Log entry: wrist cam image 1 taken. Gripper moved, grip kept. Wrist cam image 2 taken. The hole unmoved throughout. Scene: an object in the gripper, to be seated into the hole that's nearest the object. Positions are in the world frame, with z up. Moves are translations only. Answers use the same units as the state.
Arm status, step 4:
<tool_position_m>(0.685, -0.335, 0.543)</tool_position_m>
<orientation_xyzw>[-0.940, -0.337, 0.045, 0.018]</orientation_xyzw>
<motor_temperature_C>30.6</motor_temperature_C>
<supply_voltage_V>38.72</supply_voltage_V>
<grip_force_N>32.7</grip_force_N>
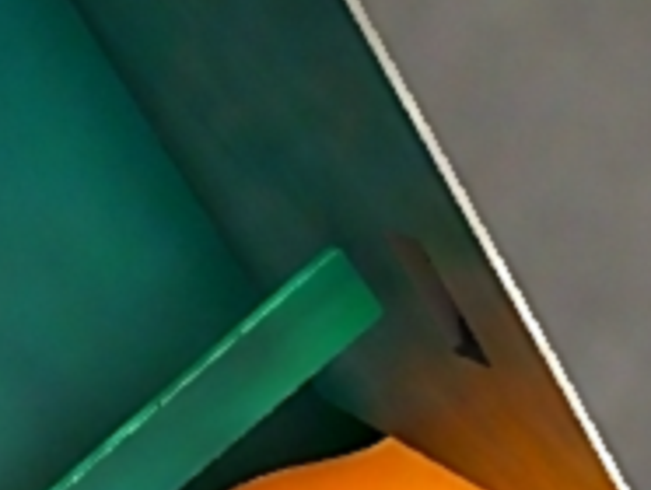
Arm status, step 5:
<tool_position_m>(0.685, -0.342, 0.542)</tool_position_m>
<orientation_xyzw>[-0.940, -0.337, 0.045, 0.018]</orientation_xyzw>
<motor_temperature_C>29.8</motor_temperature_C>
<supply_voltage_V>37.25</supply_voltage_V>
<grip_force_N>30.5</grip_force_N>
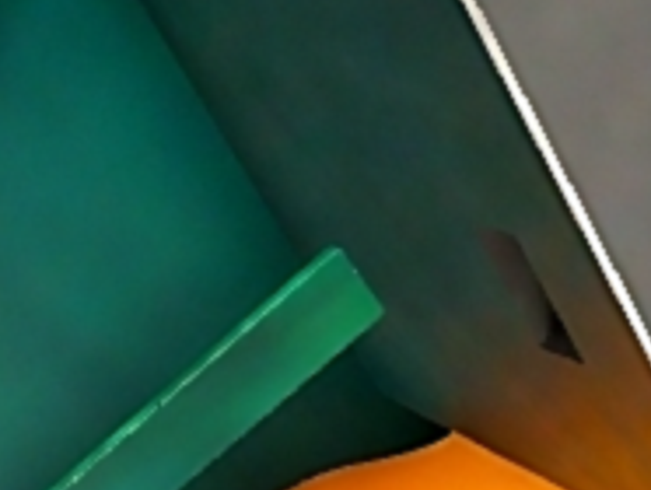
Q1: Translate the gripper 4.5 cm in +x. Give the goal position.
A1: (0.730, -0.342, 0.542)
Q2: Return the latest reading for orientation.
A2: [-0.940, -0.337, 0.045, 0.018]
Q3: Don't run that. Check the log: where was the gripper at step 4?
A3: (0.685, -0.335, 0.543)
